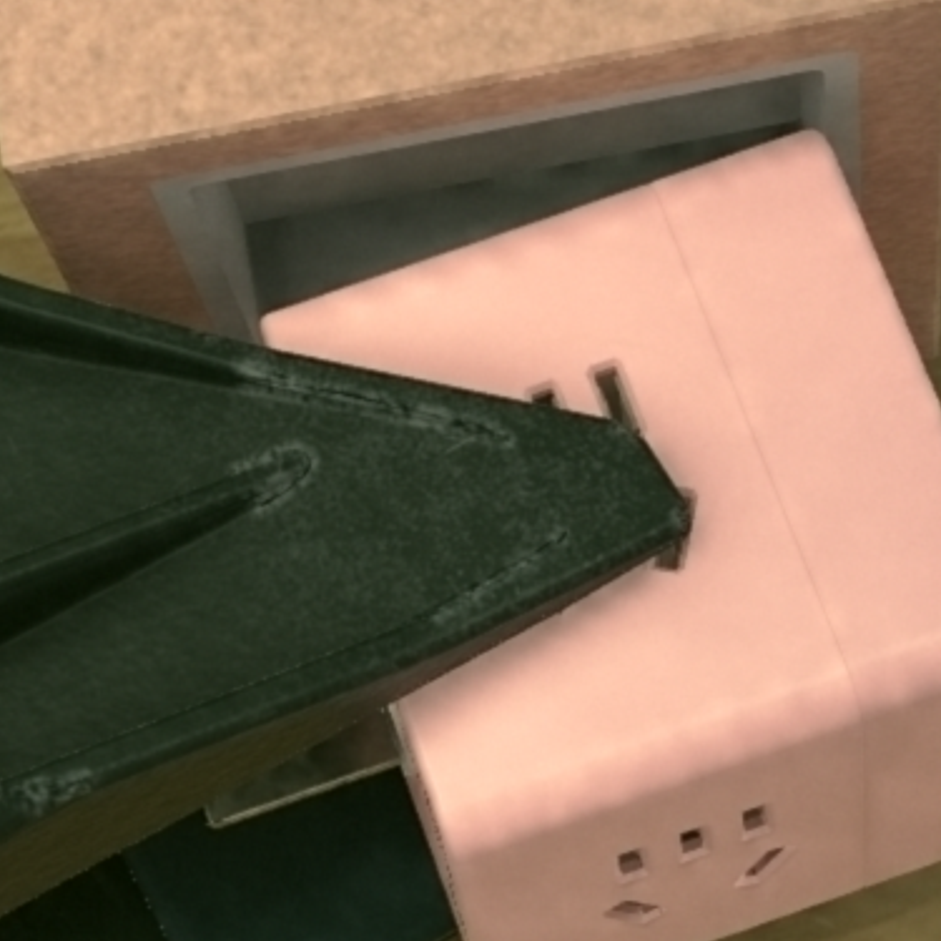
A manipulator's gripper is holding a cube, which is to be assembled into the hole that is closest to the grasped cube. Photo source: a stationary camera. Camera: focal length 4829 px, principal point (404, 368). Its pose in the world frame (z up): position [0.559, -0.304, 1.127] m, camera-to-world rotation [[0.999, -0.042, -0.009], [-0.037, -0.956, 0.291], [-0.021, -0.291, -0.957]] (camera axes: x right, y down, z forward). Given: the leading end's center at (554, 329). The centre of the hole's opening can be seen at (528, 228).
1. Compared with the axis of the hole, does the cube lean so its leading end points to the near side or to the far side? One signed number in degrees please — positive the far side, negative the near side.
8

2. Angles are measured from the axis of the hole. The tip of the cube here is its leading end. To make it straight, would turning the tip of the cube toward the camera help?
Yes

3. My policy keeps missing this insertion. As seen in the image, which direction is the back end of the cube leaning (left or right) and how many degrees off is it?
Right, 10 degrees

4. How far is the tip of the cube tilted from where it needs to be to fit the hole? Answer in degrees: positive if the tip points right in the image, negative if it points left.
-10°

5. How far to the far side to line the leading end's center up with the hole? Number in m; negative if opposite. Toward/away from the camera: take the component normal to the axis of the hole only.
0.0001

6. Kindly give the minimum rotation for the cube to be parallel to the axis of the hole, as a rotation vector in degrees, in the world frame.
[8, 1, -9]

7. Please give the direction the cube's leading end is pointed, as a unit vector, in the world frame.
[-0.28, 0.95, -0.14]

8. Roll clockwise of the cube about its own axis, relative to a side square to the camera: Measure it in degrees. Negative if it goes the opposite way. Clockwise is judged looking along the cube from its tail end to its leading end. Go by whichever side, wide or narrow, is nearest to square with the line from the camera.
5

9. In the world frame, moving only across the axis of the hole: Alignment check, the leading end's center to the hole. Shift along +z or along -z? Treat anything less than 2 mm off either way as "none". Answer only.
none

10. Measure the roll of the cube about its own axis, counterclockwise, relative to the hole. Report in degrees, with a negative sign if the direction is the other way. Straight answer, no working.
-2

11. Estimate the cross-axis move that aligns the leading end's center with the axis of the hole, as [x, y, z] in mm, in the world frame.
[-0.8, -0.1, -0.1]

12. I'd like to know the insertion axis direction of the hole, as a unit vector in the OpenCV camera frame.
[-0.16, -0.94, 0.29]

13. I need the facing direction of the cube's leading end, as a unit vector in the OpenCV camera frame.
[-0.32, -0.85, 0.41]

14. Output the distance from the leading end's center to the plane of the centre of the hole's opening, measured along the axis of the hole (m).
0.0113

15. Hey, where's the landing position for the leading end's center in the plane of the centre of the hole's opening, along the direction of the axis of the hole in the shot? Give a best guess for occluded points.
(535, 227)

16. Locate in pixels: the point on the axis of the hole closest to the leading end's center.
(546, 331)
